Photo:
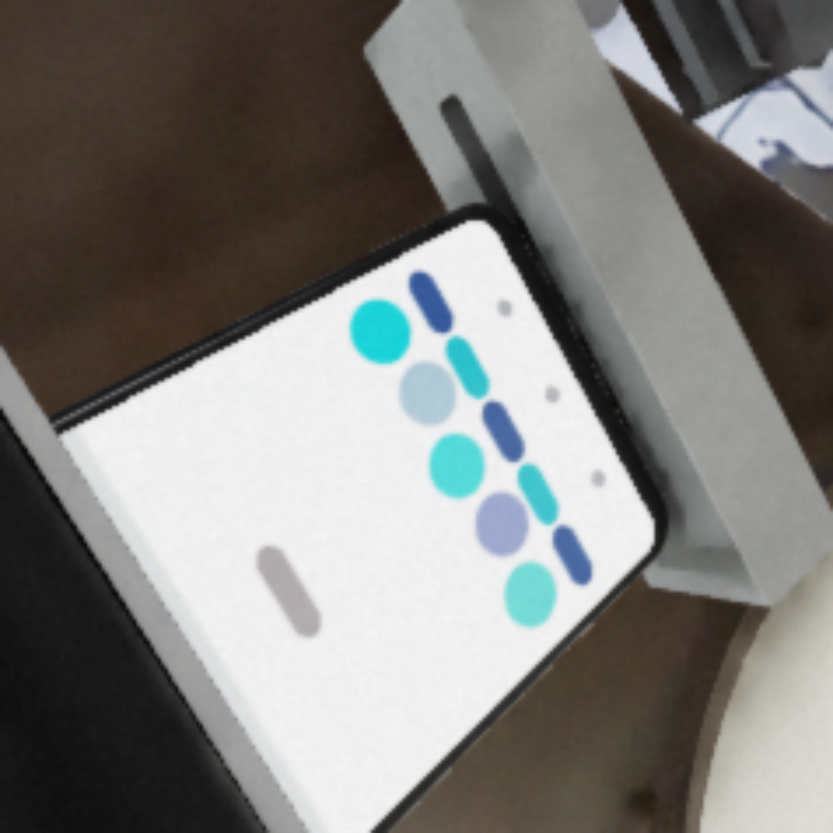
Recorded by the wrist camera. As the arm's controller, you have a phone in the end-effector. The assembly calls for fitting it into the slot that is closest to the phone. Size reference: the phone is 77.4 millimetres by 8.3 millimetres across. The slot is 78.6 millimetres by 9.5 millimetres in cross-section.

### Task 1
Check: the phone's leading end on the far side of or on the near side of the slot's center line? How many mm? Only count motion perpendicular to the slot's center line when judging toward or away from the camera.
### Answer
1.9 mm to the near side

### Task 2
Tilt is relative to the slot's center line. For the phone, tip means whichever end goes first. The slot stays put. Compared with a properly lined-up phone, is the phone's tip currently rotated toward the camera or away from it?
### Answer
The tip is rotated 8° away from the camera.

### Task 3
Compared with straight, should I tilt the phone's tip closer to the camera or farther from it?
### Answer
Closer to the camera.

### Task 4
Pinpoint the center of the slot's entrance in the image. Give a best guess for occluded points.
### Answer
(538, 275)

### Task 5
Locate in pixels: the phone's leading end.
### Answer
(582, 367)

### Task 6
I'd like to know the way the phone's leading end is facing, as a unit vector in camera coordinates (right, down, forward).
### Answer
[0.62, -0.43, 0.66]

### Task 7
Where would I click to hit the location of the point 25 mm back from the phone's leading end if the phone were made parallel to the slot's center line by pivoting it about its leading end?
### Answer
(482, 433)

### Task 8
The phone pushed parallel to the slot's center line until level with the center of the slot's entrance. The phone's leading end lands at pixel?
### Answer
(595, 358)

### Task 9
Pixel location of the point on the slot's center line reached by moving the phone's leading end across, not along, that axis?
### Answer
(525, 282)
